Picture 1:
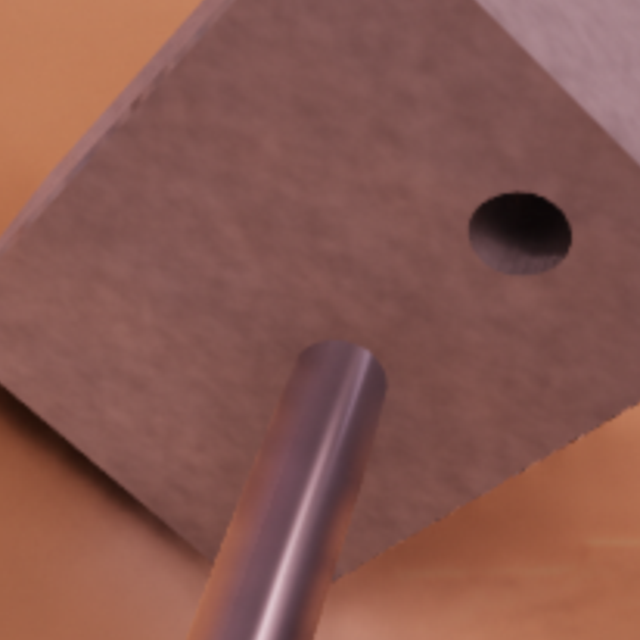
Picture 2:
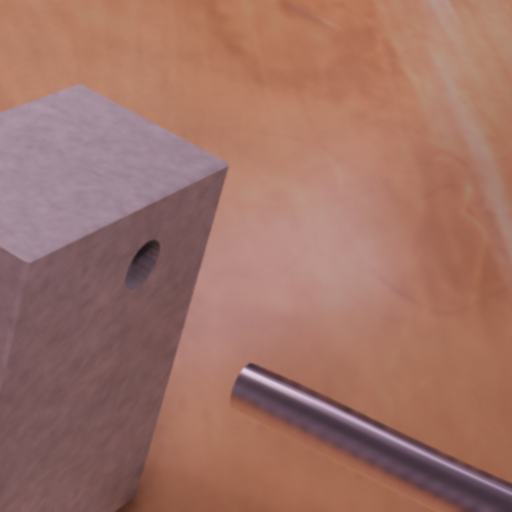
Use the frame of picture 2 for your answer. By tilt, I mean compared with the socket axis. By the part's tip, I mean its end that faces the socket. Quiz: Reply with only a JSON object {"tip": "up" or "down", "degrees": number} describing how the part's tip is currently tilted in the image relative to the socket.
{"tip": "down", "degrees": 6.4}

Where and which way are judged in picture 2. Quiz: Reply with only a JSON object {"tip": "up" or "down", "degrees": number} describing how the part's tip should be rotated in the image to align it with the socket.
{"tip": "up", "degrees": 6.4}

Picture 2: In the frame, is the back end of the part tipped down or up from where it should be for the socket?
up

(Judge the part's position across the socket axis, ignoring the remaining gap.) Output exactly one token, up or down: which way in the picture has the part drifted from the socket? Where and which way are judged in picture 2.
down

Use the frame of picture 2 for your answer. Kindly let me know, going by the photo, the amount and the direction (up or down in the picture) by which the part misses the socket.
Down, 8.4 mm

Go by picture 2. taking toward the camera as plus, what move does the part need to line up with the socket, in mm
-4.2 mm

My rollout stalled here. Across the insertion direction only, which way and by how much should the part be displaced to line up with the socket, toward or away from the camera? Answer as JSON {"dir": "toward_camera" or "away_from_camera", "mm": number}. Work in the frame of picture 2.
{"dir": "away_from_camera", "mm": 4.2}
